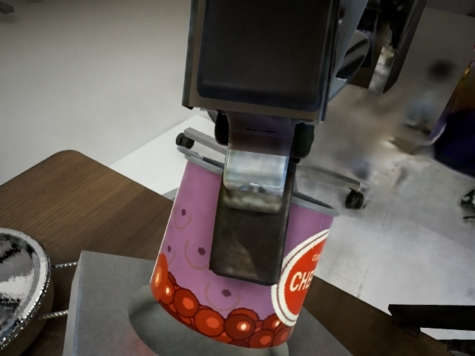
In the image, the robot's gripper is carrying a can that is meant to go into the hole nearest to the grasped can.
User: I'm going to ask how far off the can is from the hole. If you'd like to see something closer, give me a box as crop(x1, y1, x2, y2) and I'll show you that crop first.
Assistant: crop(70, 66, 360, 356)
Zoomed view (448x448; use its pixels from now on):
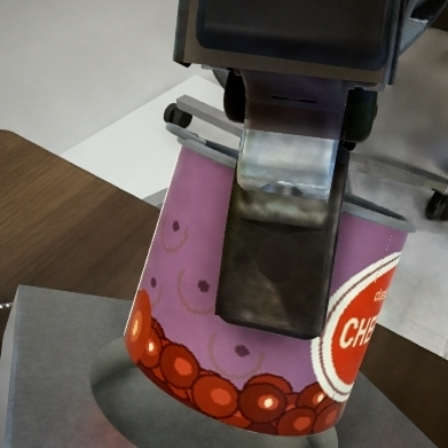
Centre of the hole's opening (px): [216, 393]
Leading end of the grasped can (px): [231, 364]
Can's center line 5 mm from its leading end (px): [238, 348]
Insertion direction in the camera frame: [-0.31, 0.95, 0.08]
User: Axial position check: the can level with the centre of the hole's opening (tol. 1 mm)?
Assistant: No
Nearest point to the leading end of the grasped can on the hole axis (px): [222, 376]
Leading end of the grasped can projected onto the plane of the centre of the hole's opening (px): [226, 381]
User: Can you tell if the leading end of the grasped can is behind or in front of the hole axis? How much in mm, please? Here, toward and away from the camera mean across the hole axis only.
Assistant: 7.8 mm behind
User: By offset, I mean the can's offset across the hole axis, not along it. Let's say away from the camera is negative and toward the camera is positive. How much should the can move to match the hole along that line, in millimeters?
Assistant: +7.8 mm
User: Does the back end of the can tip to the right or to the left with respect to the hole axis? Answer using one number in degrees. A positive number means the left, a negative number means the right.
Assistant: -2
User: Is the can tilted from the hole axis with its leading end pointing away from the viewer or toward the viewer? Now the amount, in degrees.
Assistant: 1° toward
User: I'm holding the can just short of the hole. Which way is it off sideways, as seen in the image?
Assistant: Right.
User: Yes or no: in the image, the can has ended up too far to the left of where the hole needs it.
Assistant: No
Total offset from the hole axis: 7.9 mm
